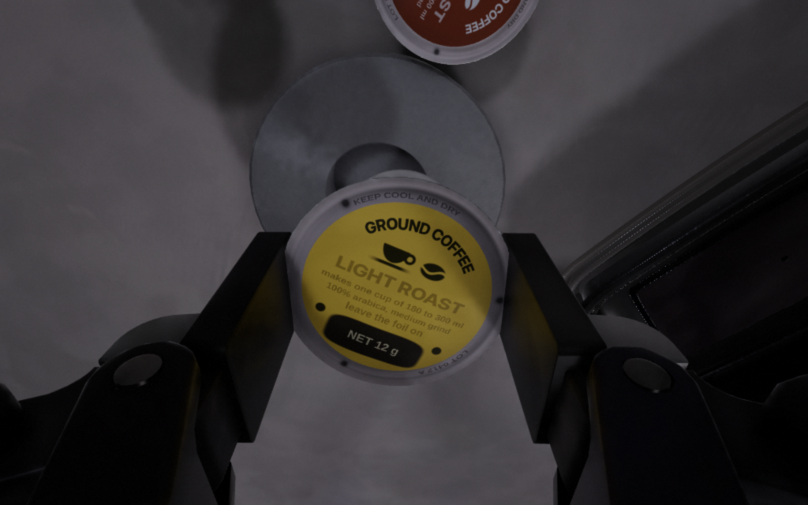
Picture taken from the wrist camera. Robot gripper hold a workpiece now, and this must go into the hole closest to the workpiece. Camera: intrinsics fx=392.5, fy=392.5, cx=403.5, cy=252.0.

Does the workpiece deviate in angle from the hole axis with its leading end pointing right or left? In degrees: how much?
1° right

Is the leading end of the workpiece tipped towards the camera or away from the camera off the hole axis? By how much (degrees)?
5° away

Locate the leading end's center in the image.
(400, 226)

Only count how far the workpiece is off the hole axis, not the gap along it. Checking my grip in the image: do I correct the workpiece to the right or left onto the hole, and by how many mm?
Left, 9.0 mm

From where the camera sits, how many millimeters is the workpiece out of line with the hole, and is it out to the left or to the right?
9.0 mm, to the right

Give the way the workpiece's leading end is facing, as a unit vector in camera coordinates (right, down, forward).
[0.01, -0.39, 0.92]

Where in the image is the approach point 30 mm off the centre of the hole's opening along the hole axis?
(372, 227)

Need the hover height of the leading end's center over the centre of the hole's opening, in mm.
29.8

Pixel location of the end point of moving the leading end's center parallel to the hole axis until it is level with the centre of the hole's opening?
(401, 195)

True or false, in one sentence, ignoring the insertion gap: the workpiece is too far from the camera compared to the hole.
False, it is not too far from the camera.

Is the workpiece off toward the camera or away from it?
toward

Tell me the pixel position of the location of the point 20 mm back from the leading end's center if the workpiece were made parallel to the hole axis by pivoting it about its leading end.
(400, 256)
